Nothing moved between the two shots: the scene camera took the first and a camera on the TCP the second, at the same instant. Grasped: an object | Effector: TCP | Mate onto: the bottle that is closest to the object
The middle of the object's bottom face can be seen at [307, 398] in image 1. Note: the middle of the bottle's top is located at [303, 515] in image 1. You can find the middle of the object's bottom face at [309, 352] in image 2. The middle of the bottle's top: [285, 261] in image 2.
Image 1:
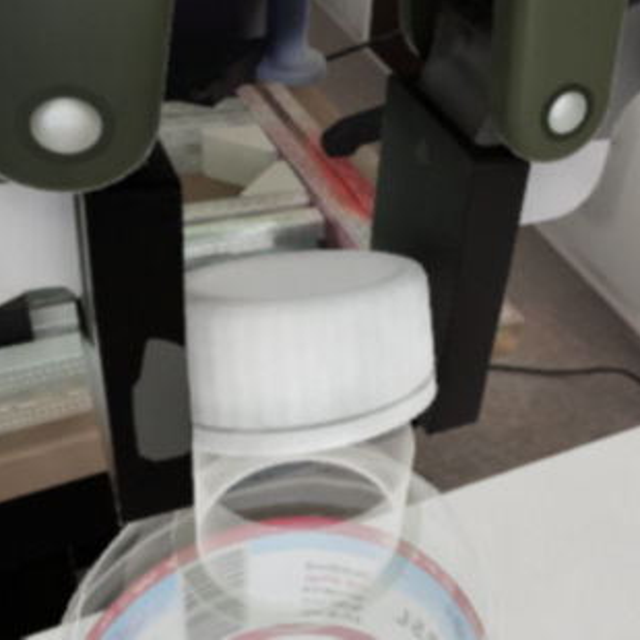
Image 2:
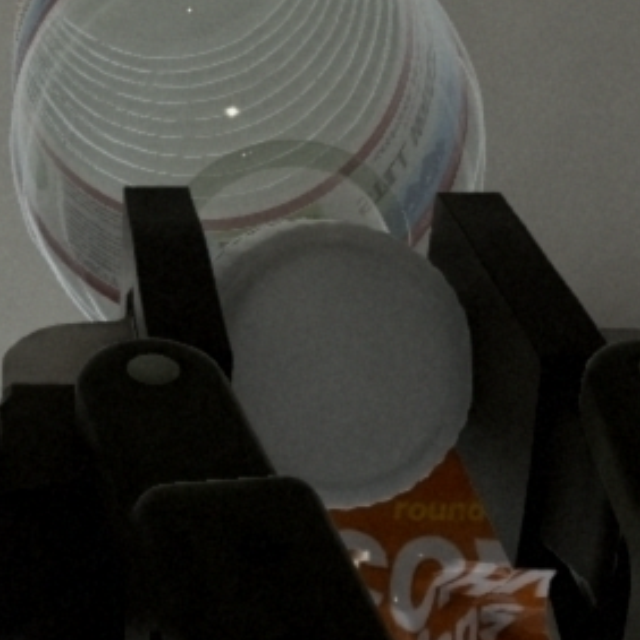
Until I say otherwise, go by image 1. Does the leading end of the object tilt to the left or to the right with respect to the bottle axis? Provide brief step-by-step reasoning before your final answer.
Leading end at [307, 398]
10 mm back along its center line: [298, 311]
If it were straight, that would be at [311, 329]
The difference has a component of 14.7 px to the left
At about 9.89 px/mm, that's 14.7 / 9.89 = 1.5 mm
Its rear end leans asin(1.5 / 10) = 9° that way, so its leading end points to the right
So: right
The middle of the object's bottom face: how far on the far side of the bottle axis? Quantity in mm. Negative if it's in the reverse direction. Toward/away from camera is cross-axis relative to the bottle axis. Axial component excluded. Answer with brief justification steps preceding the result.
Image 1: leading end at [307, 398], bottle at [303, 515]
Image 2: leading end at [309, 352], bottle at [285, 261]
Let g be the gap along the axis, d the offset away from image 1's camera, and s the offset to the right in image 1
s ≈ -0.3 mm
In image 1 it looks 12.3 mm out along the axis: 0.62 g + 0.79 d = 12.3
In image 2 it looks 9.8 mm out along the axis: 0.47 g - 0.67 d + 0.58 s = 9.8
Solving: g = 20.5 mm, d = -0.5 mm
So: -0.5
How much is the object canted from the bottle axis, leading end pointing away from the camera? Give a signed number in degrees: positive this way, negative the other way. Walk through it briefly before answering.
If it were straight, the object would be seen about 46° from end-on
It's seen about 69° from end-on
Its rear end leans 69 - 46 = 23° further from the camera, so its leading end points nearer to the camera
So: -23
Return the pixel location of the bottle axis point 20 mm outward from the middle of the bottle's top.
[310, 400]
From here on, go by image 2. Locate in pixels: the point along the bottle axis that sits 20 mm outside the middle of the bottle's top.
[313, 346]
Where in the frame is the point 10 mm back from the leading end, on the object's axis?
[327, 361]
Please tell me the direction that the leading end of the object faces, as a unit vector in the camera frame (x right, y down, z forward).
[-0.03, 0.08, 1.00]
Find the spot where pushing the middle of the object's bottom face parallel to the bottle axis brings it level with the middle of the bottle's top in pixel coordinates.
[281, 264]
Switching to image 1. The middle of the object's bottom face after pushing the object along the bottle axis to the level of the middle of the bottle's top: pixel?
[300, 518]
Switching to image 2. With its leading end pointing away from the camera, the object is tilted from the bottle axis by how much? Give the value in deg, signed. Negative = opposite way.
23
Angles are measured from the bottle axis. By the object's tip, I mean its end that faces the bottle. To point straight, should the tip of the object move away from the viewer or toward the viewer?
toward
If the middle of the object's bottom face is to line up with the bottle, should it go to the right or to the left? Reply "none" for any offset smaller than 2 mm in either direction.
none
